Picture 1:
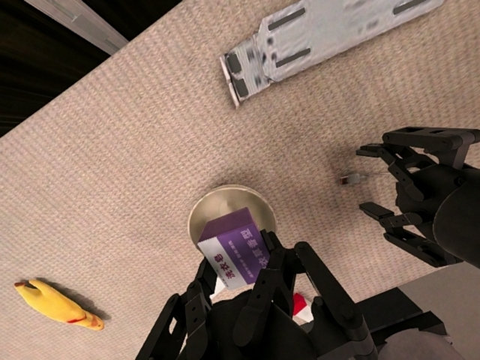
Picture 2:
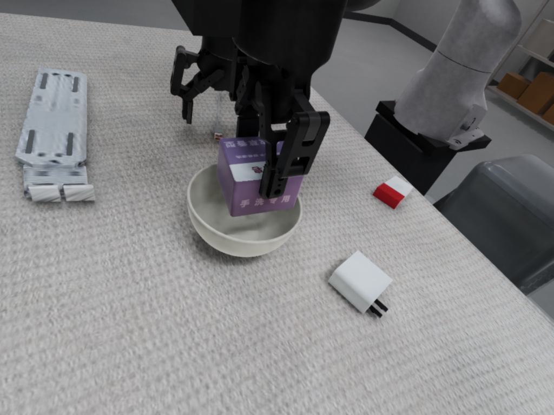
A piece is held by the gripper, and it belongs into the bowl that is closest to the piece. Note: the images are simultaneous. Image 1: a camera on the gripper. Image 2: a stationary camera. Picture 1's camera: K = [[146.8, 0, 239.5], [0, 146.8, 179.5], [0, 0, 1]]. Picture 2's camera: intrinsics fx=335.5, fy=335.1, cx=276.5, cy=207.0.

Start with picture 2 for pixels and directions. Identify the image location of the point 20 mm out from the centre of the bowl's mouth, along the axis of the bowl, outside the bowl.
(251, 182)
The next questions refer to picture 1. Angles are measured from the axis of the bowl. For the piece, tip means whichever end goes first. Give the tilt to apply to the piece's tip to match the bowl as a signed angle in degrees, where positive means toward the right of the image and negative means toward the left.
-2°
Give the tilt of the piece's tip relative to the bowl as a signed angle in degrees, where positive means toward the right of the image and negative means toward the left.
+2°
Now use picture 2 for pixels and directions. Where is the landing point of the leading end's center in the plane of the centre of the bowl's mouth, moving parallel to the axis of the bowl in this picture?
(254, 193)
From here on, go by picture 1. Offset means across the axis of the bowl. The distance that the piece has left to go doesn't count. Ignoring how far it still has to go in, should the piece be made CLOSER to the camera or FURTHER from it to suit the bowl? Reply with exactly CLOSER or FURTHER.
CLOSER
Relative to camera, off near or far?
Far
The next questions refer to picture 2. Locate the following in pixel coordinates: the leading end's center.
(254, 192)
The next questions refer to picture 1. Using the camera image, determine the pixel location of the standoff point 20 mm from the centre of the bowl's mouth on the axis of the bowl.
(232, 239)
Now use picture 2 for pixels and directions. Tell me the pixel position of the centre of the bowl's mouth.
(247, 196)
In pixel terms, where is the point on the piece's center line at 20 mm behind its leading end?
(258, 178)
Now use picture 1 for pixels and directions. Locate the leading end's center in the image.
(238, 235)
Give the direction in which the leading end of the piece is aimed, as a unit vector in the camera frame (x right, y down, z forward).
[0.02, -0.27, 0.96]
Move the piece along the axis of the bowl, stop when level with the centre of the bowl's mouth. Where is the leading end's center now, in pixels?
(238, 234)
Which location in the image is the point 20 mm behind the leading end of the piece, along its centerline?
(237, 245)
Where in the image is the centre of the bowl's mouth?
(232, 229)
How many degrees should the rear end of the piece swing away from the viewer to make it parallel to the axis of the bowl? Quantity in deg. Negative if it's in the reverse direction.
0
